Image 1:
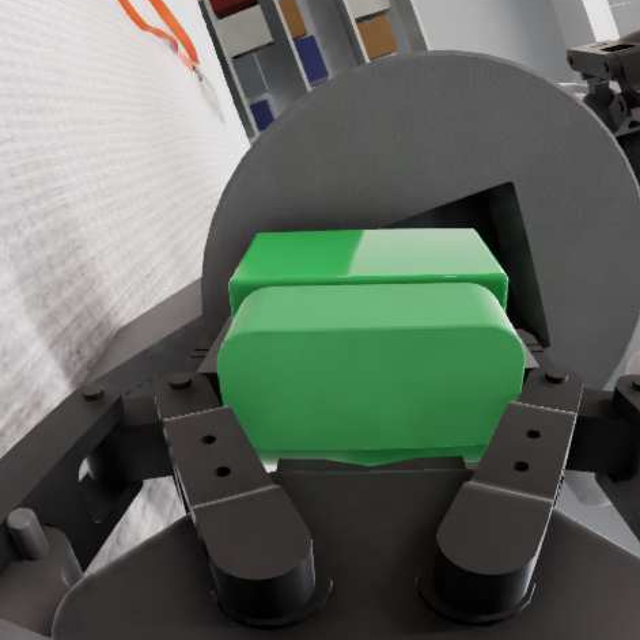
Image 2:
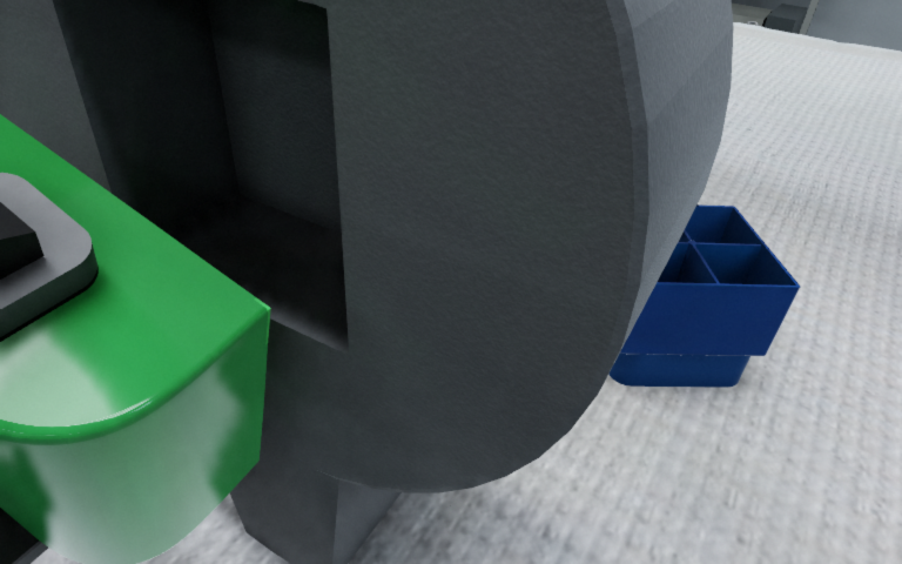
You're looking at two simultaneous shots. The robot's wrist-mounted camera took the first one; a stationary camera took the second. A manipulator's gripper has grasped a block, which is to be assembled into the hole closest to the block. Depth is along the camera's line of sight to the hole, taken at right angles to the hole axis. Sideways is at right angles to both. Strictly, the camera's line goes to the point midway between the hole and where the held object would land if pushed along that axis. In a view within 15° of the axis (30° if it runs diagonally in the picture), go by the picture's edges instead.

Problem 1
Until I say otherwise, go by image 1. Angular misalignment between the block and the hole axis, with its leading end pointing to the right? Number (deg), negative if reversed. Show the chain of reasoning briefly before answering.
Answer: Leading end at (367, 330)
50 mm back along its center line: (372, 431)
If it were straight, that would be at (396, 423)
The difference has a component of 25.4 px to the left
At about 4.49 px/mm, that's 25.4 / 4.49 = 5.7 mm
Its back end leans asin(5.7 / 50) = 7° that way, so its leading end points to the right
Final answer: 7

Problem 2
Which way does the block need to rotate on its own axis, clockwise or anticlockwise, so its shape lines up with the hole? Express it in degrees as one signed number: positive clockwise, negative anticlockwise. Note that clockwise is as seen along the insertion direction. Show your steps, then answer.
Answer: Across its leading end, its midline runs from (264, 332) to (471, 328)
Matched to the hole, that would run from (272, 360) to (468, 298)
So it's rolled about 18° clockwise
Final answer: -18

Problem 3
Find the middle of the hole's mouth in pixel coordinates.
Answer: (448, 301)

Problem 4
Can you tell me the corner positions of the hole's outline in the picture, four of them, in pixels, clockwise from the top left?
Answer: (324, 248), (512, 179), (551, 346), (388, 410)

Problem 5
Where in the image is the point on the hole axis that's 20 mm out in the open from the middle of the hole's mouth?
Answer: (466, 325)

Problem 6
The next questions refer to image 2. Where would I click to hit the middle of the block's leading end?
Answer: (141, 309)

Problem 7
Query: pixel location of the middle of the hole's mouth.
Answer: (201, 162)

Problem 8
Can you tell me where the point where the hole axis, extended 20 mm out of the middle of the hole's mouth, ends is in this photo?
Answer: (105, 206)

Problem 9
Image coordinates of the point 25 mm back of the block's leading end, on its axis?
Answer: (23, 397)

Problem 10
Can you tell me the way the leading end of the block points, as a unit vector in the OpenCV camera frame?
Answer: [0.50, -0.58, 0.64]

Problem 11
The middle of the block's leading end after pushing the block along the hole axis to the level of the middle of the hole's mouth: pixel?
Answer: (200, 273)

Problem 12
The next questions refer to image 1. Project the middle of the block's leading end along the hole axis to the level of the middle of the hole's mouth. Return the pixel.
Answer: (362, 311)
